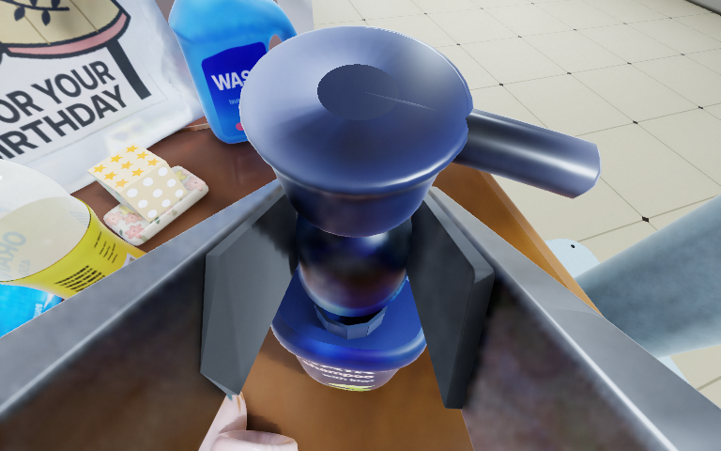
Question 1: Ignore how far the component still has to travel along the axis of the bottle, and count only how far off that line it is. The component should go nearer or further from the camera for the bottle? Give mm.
Nearer, 6 mm.
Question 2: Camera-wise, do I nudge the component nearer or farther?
nearer
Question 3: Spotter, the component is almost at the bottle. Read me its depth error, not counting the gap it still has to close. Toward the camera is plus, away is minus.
-6 mm
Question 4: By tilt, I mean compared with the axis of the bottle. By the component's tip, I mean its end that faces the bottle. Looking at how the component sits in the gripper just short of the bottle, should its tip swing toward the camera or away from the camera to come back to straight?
Its tip should swing 7° toward the camera.
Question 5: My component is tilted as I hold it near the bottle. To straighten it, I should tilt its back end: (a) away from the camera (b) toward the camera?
a
